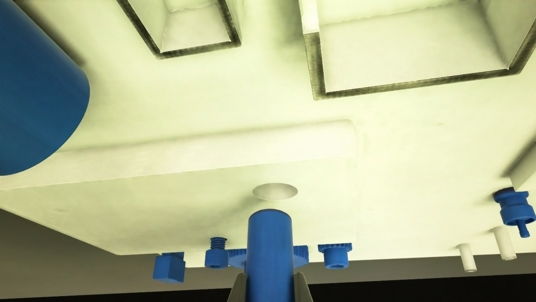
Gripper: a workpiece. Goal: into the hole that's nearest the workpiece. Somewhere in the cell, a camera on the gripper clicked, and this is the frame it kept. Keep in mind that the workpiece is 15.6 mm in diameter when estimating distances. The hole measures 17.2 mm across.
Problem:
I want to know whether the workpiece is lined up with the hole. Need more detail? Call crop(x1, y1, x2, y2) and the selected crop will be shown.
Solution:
crop(200, 92, 410, 302)
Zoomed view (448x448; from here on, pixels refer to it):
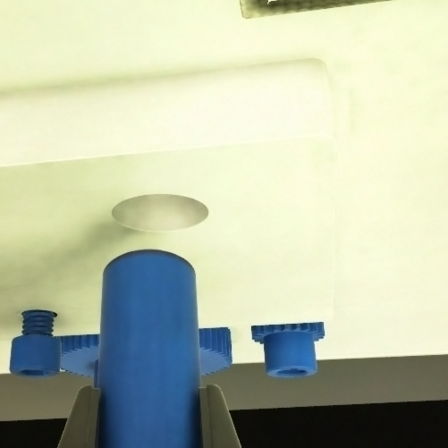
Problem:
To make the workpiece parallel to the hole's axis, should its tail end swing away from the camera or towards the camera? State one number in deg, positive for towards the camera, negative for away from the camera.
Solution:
-16
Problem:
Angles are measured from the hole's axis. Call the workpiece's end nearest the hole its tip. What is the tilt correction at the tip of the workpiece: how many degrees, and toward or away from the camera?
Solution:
16° toward the camera
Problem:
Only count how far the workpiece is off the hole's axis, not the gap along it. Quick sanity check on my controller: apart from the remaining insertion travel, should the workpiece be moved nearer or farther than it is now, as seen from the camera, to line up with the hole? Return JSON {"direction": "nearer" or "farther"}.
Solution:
{"direction": "farther"}
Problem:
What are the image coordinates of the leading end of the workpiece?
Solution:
(149, 274)
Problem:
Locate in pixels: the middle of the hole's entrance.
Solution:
(159, 214)
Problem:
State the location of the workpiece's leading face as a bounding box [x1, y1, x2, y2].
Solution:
[102, 247, 195, 299]
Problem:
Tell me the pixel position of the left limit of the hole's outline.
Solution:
(111, 214)
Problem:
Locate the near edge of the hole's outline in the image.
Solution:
(160, 194)
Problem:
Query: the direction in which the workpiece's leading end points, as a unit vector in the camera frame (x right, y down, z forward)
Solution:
[0.00, -0.71, 0.71]
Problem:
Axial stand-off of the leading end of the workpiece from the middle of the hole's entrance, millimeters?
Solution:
12.1 mm
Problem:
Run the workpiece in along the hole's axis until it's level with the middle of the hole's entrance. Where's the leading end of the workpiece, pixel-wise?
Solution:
(149, 208)
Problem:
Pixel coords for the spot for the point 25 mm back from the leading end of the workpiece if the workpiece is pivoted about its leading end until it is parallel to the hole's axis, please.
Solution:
(149, 433)
